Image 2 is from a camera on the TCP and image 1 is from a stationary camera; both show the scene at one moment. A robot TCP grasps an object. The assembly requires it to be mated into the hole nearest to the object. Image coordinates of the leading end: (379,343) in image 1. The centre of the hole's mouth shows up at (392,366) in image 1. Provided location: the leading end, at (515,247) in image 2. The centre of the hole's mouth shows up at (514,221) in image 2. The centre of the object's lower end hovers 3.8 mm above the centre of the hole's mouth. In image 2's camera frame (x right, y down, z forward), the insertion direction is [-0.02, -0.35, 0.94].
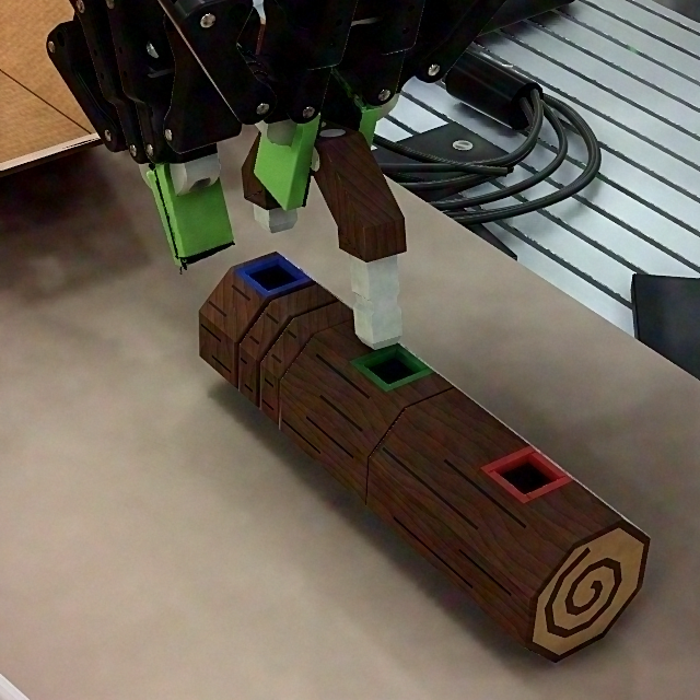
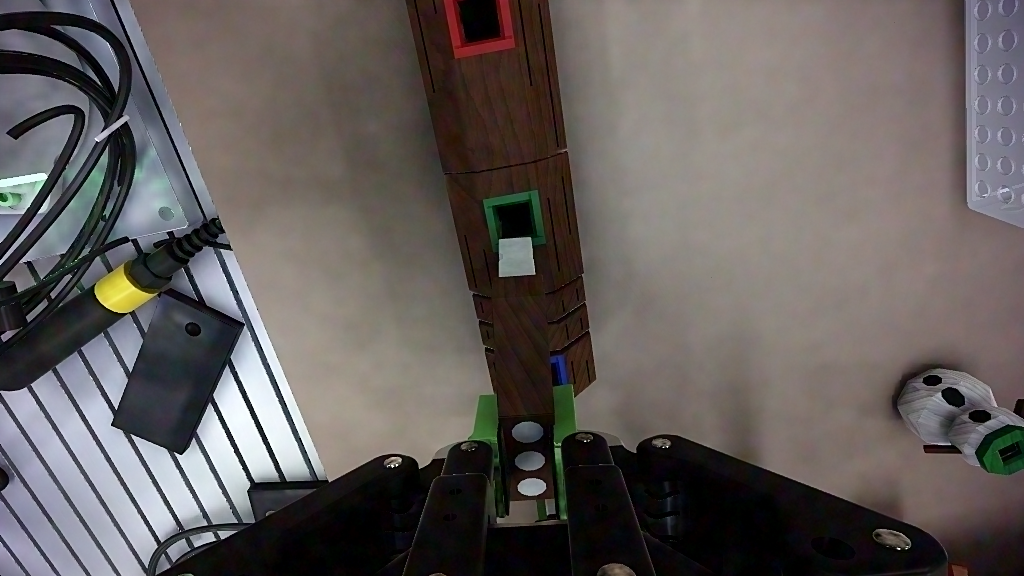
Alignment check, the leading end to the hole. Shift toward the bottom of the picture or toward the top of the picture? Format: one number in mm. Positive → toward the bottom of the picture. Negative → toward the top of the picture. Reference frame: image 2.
-9.2

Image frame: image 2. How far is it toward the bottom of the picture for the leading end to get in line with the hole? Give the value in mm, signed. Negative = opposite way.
-9.2
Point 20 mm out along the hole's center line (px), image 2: (516,235)
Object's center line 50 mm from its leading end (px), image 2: (520,329)
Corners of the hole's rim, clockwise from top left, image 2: (493,207), (530,200), (536,236), (500,242)

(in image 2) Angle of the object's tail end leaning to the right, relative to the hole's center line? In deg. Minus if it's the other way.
0
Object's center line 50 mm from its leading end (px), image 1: (369,205)
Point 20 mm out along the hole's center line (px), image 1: (394,317)

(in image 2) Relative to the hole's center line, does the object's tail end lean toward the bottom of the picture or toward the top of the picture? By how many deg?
Down, 13°
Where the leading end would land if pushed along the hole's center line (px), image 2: (515,245)
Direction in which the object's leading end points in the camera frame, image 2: [-0.02, -0.55, 0.83]

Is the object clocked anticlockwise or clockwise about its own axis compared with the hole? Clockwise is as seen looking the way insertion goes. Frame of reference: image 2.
Clockwise

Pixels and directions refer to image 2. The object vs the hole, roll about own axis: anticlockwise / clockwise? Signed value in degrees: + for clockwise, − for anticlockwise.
6
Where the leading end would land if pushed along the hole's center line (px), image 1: (379,352)
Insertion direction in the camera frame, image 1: [-0.03, 0.82, 0.57]
